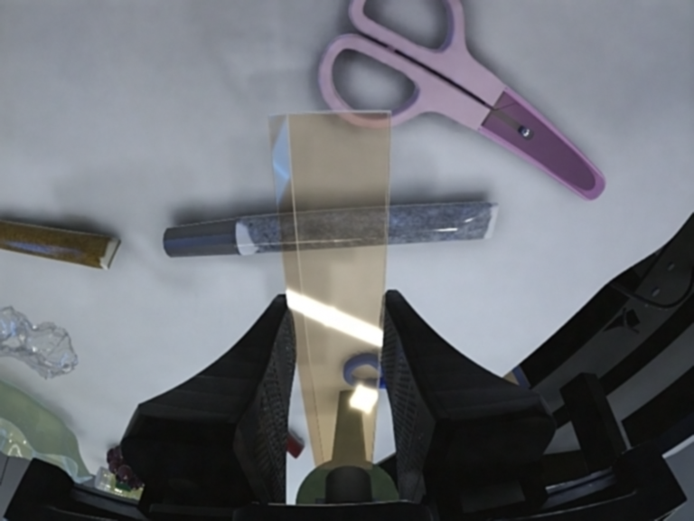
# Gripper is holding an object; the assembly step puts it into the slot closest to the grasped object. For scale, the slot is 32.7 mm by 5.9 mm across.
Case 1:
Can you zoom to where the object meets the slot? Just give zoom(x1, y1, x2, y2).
zoom(200, 281, 440, 521)
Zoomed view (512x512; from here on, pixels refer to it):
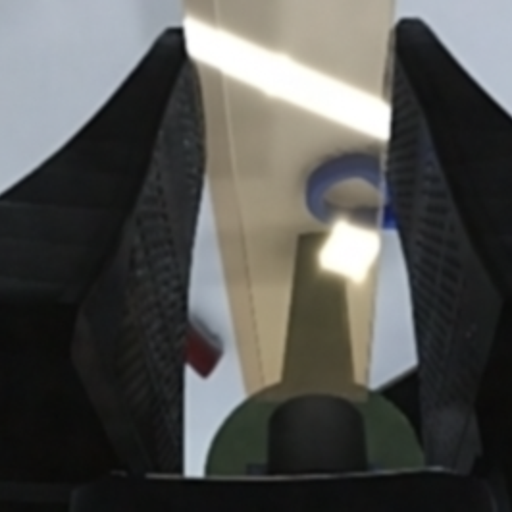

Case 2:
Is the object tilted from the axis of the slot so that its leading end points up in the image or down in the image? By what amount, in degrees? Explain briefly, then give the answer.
Leading end at (306, 398)
50 mm back along its center line: (300, 283)
If it were straight, that would be at (270, 328)
The difference has a component of 45.9 px up in the image
At about 4.87 px/mm, that's 45.9 / 4.87 = 9.4 mm
Its tail end leans asin(9.4 / 50) = 11° that way, so its leading end points down in the image
Answer: Down, 11°

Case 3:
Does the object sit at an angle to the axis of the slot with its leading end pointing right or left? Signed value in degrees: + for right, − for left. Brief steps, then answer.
Leading end at (306, 398)
50 mm back along its center line: (300, 283)
If it were straight, that would be at (270, 328)
The difference has a component of 28.1 px right
At about 5.37 px/mm, that's 28.1 / 5.37 = 5.2 mm
Its tail end leans asin(5.2 / 50) = 6° that way, so its leading end points left
Answer: -6

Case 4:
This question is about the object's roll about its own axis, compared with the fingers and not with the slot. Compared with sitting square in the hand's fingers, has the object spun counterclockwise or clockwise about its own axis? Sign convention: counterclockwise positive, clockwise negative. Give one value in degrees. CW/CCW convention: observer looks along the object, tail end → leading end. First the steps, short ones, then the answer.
Across its leading end, its midline runs from (246, 397) to (367, 398)
Square in the fingers, that would run from (246, 399) to (366, 396)
So it's rolled about 2° clockwise
Answer: -2

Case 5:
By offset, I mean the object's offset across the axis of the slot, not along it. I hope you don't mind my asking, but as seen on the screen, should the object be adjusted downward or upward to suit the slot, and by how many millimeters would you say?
Downward, 14.3 mm

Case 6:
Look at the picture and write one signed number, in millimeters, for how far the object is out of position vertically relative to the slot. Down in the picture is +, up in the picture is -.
-14.3 mm
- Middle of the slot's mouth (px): (312, 475)
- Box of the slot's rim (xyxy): [251, 464, 374, 485]
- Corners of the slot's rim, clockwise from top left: (252, 464), (374, 464), (374, 484), (251, 485)
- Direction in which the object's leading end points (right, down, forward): [0.02, 0.86, 0.51]
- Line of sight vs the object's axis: 26°
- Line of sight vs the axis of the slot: 12°

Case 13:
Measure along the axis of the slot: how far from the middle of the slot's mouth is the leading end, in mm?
Hard to tell when looking along the axis: roughly 24 to 47 mm. A side view would help.
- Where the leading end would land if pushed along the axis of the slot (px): (321, 426)
